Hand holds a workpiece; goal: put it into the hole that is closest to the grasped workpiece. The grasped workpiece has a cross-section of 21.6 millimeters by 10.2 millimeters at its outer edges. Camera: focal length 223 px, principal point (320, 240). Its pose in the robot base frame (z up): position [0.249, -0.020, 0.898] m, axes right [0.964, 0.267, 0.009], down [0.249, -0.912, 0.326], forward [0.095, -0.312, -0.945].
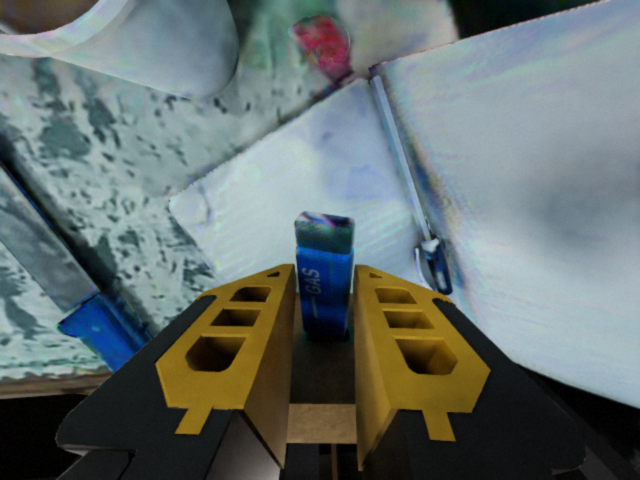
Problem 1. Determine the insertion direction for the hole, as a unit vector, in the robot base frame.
[0.25, -0.97, 0.00]
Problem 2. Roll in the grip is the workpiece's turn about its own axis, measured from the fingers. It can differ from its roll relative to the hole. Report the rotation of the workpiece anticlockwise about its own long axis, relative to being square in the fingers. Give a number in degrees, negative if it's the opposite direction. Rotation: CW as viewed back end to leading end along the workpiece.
-15
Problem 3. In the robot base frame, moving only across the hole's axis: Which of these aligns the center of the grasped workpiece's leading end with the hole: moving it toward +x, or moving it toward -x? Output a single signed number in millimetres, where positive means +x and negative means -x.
1.6
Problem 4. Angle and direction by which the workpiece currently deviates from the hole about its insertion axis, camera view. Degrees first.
18° clockwise
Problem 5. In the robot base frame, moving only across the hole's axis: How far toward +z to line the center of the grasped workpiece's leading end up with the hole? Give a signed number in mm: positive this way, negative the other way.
0.3
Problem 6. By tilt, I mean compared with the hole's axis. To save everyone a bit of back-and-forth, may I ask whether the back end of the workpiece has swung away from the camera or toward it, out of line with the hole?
Toward
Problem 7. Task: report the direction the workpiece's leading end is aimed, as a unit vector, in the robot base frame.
[0.27, -0.92, -0.30]
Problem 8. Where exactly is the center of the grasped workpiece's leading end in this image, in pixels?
(324, 330)
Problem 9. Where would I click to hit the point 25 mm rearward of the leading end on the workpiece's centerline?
(324, 298)
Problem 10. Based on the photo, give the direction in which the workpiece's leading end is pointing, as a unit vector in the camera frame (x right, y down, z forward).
[0.01, 0.81, 0.59]
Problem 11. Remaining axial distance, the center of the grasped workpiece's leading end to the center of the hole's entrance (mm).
1.9 mm
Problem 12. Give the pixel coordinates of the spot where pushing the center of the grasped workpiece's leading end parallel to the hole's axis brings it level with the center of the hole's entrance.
(324, 333)
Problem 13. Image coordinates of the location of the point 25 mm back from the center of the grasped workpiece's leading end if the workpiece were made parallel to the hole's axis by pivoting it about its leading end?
(325, 287)
